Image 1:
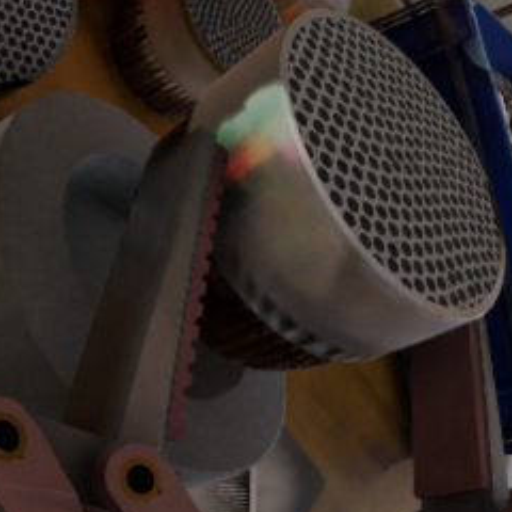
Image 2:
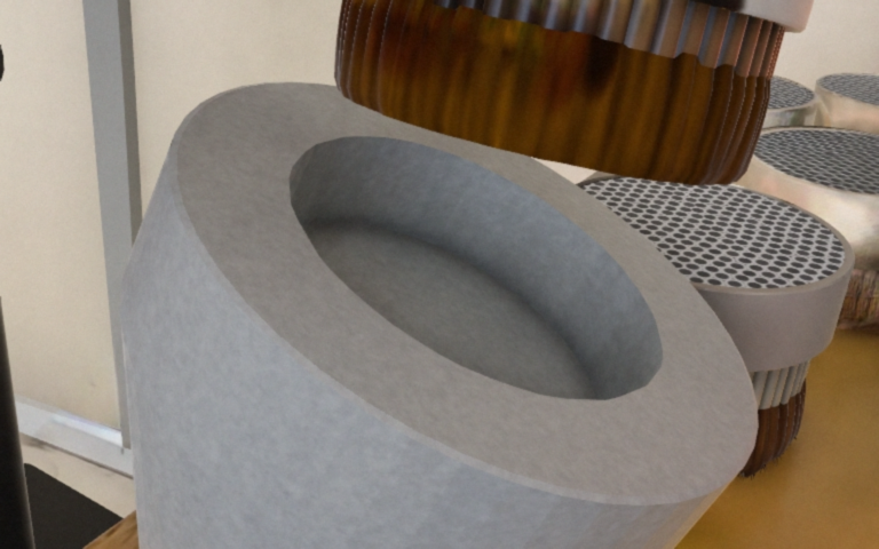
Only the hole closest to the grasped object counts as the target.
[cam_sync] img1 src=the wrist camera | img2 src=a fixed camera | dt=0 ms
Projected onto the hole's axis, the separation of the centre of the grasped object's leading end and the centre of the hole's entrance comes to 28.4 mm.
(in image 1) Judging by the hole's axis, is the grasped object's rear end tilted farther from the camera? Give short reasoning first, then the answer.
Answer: If it were straight, the grasped object would be seen about 68° from end-on
It's seen about 48° from end-on
Its rear end leans 68 - 48 = 20° closer to the camera, so its leading end points farther from the camera
Answer: no

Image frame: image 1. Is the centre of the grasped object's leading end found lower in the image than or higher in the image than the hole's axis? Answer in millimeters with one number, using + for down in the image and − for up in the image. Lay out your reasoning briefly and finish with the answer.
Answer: Leading end at (247,243), hole at (165,271)
Gap along the axis ≈ 28.4 mm
Pushed straight in, it lands at (171,284)
Its miss has a component of 14.4 px down in the image
Scale that way ≈ 3.37 px/mm
Offset = 14.4 / 3.37 = 4.3 mm
Answer: +4.3

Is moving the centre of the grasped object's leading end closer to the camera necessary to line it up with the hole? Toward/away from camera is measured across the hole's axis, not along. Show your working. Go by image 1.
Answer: Image 1: leading end at (247,243), hole at (165,271)
Image 2: leading end at (535,130), hole at (483,253)
Let g be the gap along the axis, d the offset away from image 1's camera, and s the offset downward in image 1
s ≈ 4.3 mm
In image 1 it looks 24.1 mm out along the axis: 0.87 g + 0.5 d - 0.01 s = 24.1
In image 2 it looks -3.2 mm across the axis (right is positive): 0.83 d - 0.56 s = -3.2
Solving: g = 28.3 mm, d = -1.0 mm
Answer: no

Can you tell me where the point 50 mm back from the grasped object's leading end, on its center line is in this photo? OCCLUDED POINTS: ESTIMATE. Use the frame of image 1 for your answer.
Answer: (386,163)

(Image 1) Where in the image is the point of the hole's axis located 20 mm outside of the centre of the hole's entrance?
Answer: (217,242)

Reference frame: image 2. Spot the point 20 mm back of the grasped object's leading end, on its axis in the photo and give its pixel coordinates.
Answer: (562,20)

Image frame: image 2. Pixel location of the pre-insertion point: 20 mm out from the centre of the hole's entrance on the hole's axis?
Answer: (531,171)

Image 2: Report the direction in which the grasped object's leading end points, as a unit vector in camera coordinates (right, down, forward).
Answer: [-0.21, 0.94, 0.27]

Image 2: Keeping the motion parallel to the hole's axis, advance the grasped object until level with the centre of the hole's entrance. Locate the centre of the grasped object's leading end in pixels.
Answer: (466,250)

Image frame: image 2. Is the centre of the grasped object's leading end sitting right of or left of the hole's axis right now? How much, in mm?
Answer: left, 3.2 mm

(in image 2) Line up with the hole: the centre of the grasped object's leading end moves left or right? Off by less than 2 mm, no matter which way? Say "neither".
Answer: right
